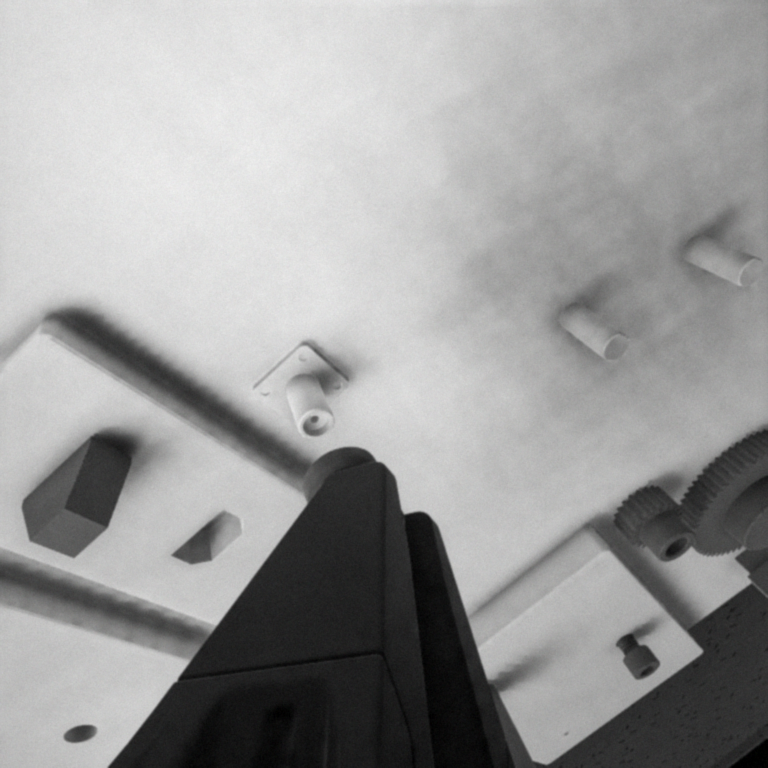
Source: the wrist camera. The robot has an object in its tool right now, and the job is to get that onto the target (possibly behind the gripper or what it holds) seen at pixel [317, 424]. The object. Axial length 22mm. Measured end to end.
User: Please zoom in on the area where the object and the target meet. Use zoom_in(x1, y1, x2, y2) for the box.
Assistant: zoom_in(220, 320, 430, 530)
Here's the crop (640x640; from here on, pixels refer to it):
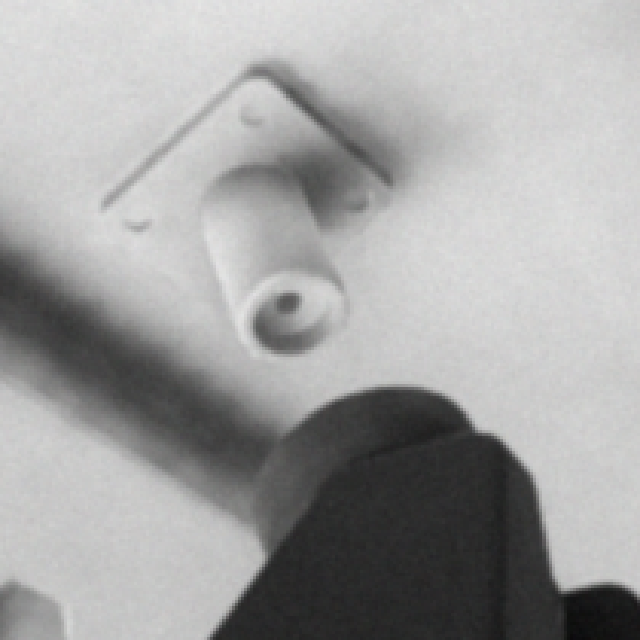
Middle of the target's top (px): [295, 319]
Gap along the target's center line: 21.2 mm
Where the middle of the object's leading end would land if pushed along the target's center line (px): [286, 281]
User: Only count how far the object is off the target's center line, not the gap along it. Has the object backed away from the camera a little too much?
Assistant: No
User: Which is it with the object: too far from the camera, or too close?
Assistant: Too close to the camera, 3.5 mm.
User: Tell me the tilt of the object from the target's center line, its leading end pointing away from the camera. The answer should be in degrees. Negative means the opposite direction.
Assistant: 0
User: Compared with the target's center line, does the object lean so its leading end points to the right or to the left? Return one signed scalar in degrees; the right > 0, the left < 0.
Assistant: -3
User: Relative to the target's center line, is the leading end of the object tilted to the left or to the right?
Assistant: Left
